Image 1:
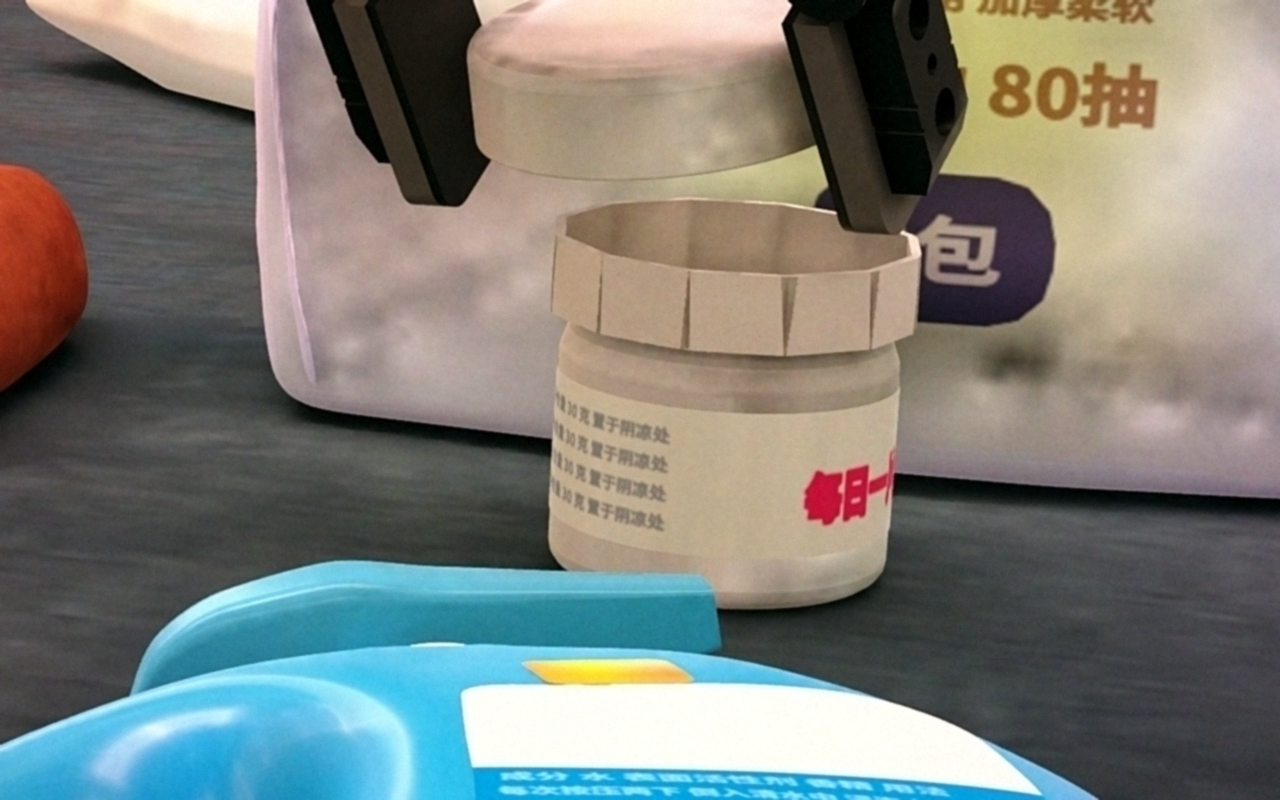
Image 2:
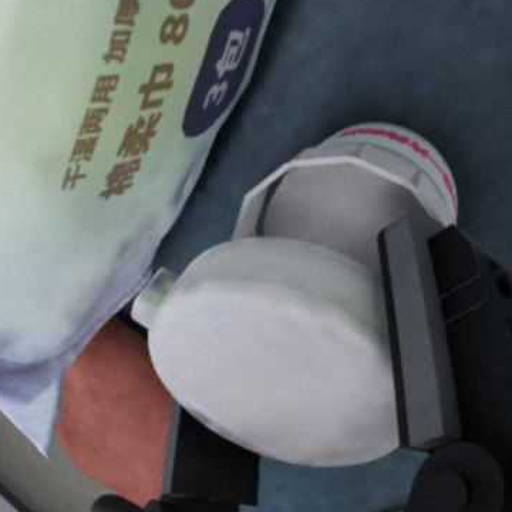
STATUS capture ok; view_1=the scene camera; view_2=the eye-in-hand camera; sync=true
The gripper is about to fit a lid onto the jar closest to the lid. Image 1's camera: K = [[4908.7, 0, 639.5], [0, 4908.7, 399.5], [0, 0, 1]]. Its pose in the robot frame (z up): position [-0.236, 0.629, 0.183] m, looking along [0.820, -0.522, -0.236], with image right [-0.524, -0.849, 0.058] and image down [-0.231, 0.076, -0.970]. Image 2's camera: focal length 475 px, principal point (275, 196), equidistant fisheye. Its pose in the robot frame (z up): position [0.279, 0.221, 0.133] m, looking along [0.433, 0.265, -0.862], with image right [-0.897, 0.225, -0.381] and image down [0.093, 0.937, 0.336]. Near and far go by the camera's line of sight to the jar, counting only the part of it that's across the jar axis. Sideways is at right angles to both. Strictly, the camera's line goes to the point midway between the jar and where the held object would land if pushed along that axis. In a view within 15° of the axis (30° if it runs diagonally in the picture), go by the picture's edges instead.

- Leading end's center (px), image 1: (668, 122)
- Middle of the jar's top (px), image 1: (737, 235)
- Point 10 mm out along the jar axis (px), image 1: (741, 163)
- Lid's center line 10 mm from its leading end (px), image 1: (661, 51)
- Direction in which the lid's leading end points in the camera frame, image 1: [0.10, 0.94, 0.34]
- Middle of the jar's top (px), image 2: (337, 270)
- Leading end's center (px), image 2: (295, 343)
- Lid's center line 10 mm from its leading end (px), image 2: (279, 381)
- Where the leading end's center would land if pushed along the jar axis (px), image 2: (319, 304)
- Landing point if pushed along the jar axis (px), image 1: (662, 230)
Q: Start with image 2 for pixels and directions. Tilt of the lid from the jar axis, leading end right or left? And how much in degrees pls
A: Left, 7°
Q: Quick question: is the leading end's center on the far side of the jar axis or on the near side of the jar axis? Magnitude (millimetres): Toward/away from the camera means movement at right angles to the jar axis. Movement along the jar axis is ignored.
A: Far side, 10 mm
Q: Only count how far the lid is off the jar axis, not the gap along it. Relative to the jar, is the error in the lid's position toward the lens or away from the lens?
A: Away from the lens
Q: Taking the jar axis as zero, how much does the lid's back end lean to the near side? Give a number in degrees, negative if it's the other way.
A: -8
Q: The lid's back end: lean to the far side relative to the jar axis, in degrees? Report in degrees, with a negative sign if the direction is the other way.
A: 8
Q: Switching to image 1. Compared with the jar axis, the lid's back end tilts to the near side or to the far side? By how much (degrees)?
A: Near side, 6°
